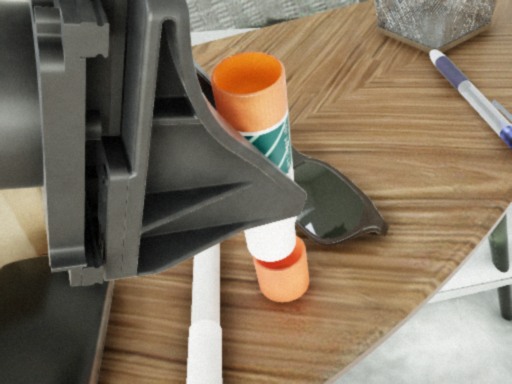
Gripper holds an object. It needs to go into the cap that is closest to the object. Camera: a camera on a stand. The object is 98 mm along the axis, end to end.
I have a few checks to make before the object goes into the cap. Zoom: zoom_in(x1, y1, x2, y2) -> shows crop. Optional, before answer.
zoom_in(160, 40, 420, 300)
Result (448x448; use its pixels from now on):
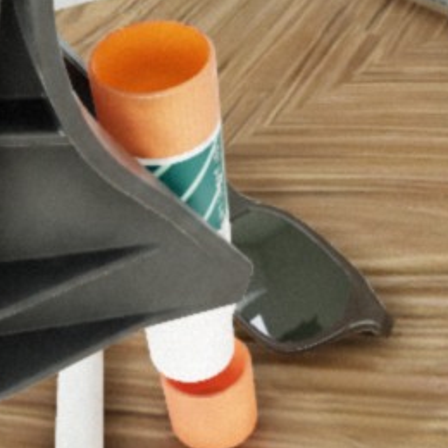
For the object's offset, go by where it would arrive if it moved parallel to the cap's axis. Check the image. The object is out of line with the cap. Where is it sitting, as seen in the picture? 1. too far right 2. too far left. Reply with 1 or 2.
2
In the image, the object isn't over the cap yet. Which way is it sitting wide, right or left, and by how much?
Left, 2.7 mm
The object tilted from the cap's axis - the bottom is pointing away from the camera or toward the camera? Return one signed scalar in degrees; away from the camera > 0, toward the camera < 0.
7
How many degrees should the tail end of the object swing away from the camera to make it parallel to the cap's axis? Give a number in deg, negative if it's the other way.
7
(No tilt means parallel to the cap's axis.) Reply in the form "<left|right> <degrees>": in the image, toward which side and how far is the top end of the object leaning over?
right 2
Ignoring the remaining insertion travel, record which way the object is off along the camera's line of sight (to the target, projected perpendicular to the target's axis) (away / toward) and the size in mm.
Toward, 3.1 mm
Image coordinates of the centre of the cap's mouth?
x=204, y=363
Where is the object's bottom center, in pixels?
x=192, y=347
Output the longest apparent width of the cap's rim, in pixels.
83
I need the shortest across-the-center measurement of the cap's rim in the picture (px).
60
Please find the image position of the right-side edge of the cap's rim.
x=246, y=355
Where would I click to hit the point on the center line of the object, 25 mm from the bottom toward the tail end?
x=183, y=288
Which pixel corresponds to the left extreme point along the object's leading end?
x=150, y=353
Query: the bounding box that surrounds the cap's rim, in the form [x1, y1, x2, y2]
[163, 333, 246, 395]
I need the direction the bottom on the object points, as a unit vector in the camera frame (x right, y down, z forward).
[0.11, 0.67, 0.73]
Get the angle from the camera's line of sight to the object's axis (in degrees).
38
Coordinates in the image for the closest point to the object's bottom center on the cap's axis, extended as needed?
x=200, y=337
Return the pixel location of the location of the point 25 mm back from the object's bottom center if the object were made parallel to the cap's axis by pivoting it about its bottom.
x=179, y=281
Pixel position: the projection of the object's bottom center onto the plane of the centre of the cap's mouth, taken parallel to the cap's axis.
x=196, y=373
